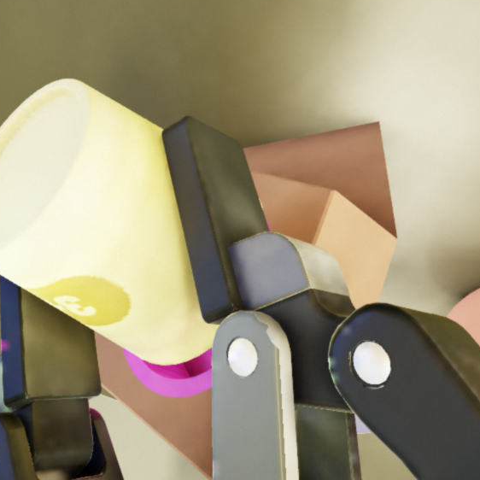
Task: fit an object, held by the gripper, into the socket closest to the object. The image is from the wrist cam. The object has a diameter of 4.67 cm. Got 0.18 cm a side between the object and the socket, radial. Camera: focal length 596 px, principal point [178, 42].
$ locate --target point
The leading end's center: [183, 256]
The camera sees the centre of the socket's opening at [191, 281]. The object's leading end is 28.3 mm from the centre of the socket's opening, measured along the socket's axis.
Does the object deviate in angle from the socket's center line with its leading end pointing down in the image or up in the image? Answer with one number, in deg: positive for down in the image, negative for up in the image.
+1
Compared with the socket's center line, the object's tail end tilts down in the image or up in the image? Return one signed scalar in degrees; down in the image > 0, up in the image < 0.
-1
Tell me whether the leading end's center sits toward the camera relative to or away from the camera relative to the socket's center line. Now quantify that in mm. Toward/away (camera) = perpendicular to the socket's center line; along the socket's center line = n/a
Toward, 23 mm
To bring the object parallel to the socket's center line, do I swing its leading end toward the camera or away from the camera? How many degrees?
0 deg
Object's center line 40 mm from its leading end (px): [55, 180]
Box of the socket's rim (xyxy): [128, 198, 262, 379]
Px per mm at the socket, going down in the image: 3.7
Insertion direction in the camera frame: [0.66, 0.54, 0.52]
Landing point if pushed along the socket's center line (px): [254, 294]
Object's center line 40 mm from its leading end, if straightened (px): [53, 185]
